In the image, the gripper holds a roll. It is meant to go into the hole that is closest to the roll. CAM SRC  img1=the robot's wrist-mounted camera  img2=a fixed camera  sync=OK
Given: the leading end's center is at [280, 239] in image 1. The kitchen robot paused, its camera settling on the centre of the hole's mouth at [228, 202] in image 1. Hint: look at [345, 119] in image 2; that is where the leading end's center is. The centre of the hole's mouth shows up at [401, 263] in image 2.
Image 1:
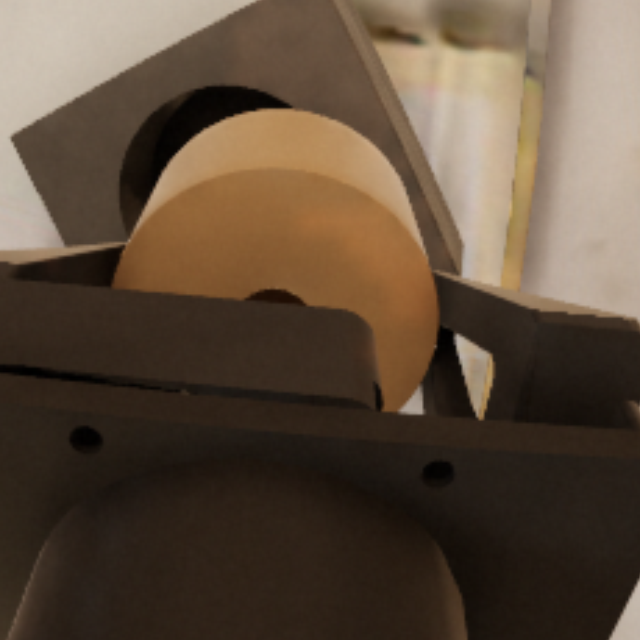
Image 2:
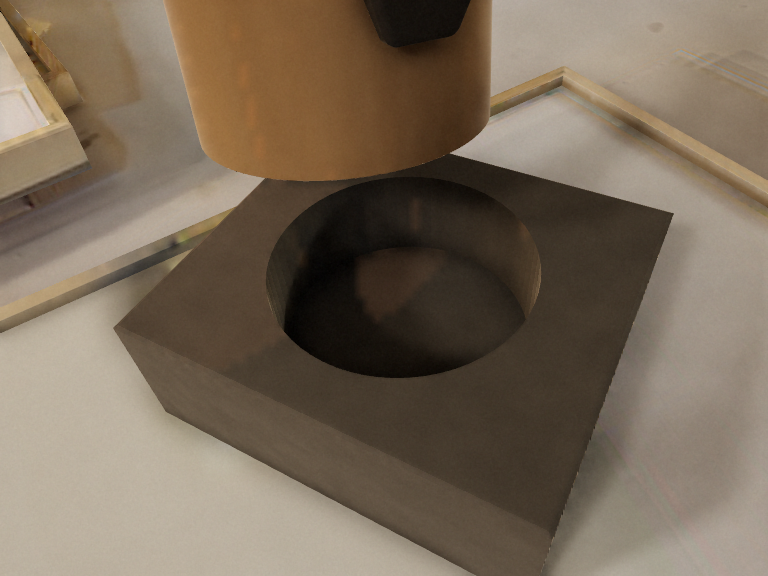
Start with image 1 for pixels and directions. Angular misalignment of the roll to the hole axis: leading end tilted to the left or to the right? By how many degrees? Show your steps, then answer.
Leading end at [280, 239]
30 mm back along its center line: [276, 289]
If it were straight, that would be at [250, 274]
The difference has a component of 25.1 px to the right
At about 4.38 px/mm, that's 25.1 / 4.38 = 5.7 mm
Its back end leans asin(5.7 / 30) = 11° that way, so its leading end points to the left
Final answer: left, 11°
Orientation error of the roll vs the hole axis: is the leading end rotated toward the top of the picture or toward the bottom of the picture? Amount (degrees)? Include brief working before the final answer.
Leading end at [280, 239]
30 mm back along its center line: [276, 289]
If it were straight, that would be at [250, 274]
The difference has a component of 14.3 px toward the bottom of the picture
At about 4.25 px/mm, that's 14.3 / 4.25 = 3.4 mm
Its back end leans asin(3.4 / 30) = 7° that way, so its leading end points toward the top of the picture
Final answer: up, 7°
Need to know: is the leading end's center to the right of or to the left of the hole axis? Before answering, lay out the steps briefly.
Leading end at [280, 239], hole at [228, 202]
Gap along the axis ≈ 30.4 mm
Pushed straight in, it lands at [302, 211]
Its miss has a component of 75.1 px to the right
Scale that way ≈ 3.36 px/mm
Offset = 75.1 / 3.36 = 22.4 mm
Final answer: right
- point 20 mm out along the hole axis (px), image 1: [208, 219]
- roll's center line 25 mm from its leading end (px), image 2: [332, 8]
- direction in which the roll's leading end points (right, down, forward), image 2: [0.08, 0.81, 0.58]
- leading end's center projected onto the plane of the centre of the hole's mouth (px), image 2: [358, 215]
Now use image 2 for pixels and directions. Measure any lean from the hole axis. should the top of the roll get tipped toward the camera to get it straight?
yes
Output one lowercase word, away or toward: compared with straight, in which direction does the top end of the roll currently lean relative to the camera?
away
